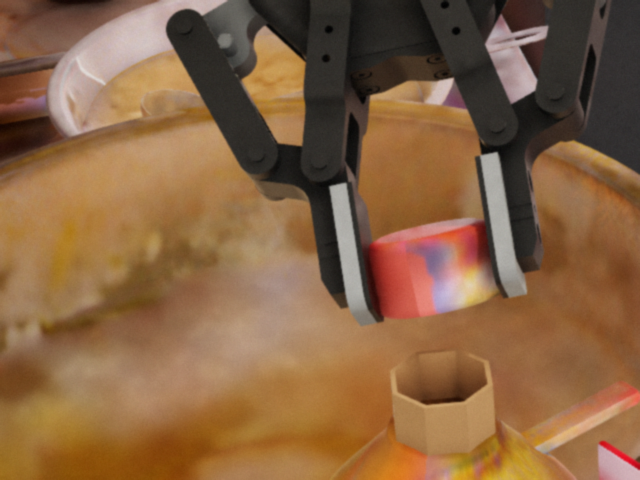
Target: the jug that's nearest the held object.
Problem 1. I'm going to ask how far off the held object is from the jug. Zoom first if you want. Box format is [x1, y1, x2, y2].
[300, 190, 560, 450]
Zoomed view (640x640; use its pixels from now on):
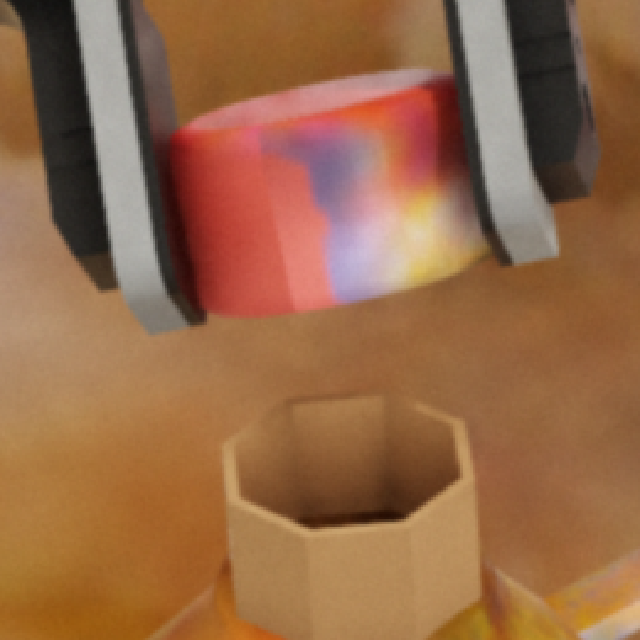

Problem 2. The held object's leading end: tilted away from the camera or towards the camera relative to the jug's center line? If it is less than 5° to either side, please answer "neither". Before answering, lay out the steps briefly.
If it were straight, the held object would be seen about 57° from end-on
It's seen about 82° from end-on
Its rear end leans 82 - 57 = 25° away from the camera, so its leading end points towards the camera
Final answer: towards

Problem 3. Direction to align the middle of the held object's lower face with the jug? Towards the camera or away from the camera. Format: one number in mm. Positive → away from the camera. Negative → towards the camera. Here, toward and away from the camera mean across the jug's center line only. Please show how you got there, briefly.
Leading end at (351, 281), jug at (346, 460)
Gap along the axis ≈ 8.8 mm
Pushed straight on, it lands at (355, 343)
Its miss has a component of 116.0 px away from the camera
Scale that way ≈ 4.85 px/mm
Offset = 116.0 / 4.85 = 23.9 mm
Final answer: -23.9

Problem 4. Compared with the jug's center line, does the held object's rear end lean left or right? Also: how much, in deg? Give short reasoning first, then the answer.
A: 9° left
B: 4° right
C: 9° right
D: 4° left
Leading end at (351, 281)
20 mm back along its center line: (315, 115)
If it were straight, that would be at (342, 136)
The difference has a component of 26.2 px left
At about 8.64 px/mm, that's 26.2 / 8.64 = 3.0 mm
Its rear end leans asin(3.0 / 20) = 9° that way, so its leading end points right
Final answer: A
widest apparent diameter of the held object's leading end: 306 px
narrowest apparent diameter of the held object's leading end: 44 px
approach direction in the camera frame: [0.08, 0.85, 0.52]
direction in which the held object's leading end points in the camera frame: [0.22, 0.97, 0.11]
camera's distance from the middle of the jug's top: 72.4 cm
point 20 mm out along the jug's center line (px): (337, 314)
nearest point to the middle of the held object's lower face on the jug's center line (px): (342, 397)
